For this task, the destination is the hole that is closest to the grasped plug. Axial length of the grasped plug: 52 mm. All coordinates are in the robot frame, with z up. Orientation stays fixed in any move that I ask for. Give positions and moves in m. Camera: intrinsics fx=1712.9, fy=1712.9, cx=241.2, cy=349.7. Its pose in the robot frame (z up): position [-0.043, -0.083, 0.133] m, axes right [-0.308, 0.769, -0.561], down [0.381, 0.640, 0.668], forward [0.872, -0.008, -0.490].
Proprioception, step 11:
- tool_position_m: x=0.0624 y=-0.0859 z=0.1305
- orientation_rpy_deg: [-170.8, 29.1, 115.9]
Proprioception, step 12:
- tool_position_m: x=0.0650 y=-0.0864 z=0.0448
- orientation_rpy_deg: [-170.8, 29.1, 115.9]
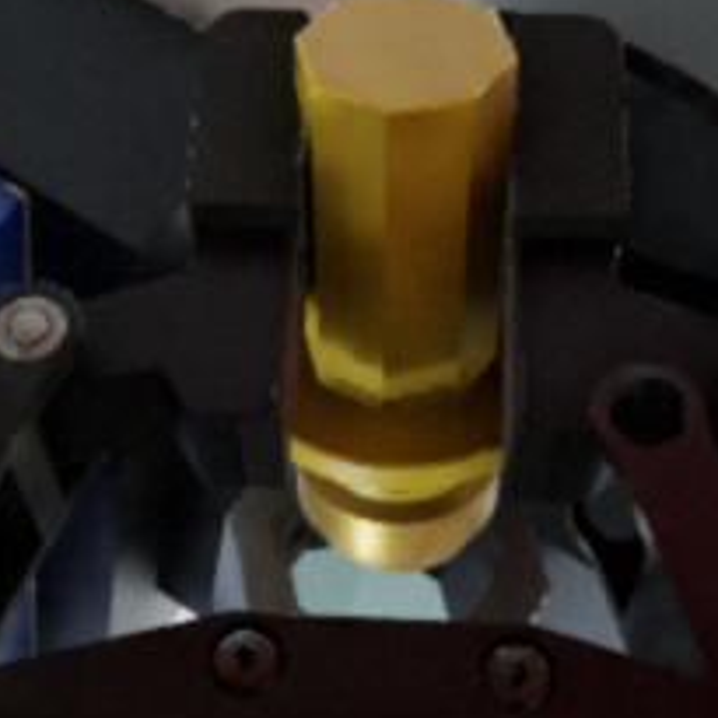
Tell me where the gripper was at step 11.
x=0.0624 y=-0.0859 z=0.1305

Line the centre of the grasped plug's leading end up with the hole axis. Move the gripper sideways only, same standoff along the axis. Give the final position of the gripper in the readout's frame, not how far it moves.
x=0.0647 y=-0.0853 z=0.0465

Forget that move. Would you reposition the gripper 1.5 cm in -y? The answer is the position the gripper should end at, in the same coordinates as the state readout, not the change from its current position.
x=0.0650 y=-0.1014 z=0.0448
